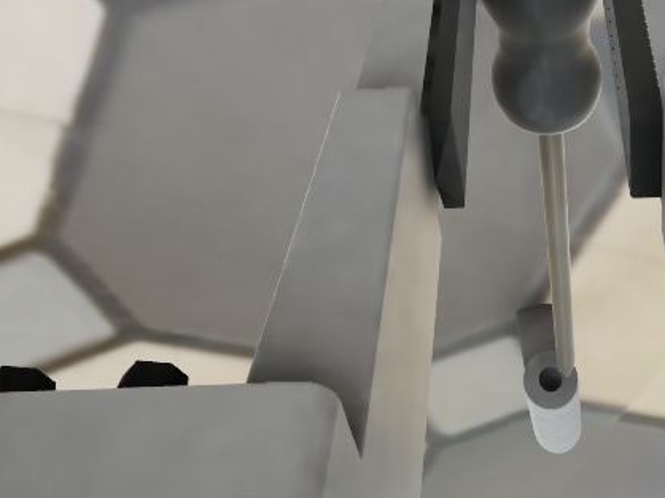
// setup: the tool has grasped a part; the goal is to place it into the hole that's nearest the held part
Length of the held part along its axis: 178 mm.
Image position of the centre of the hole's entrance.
(550,379)

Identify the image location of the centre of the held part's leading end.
(567,374)

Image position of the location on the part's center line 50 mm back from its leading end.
(559,272)

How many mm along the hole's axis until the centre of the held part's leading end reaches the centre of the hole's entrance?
Hard to tell when looking along the axis: probably 0 to 23 mm. A side view would settle it.

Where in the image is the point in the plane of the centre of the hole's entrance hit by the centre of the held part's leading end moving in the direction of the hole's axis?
(567,379)

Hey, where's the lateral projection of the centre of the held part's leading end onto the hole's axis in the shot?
(549,375)

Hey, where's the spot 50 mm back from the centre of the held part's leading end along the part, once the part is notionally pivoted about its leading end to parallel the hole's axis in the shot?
(560,302)

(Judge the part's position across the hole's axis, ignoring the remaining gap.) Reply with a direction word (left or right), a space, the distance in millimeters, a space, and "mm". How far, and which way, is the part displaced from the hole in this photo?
right 4.2 mm

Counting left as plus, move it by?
4.2 mm

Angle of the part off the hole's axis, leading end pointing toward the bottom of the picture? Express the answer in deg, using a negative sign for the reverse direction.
7.2

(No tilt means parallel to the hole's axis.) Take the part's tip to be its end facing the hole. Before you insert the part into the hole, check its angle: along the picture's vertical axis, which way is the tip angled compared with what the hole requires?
Down
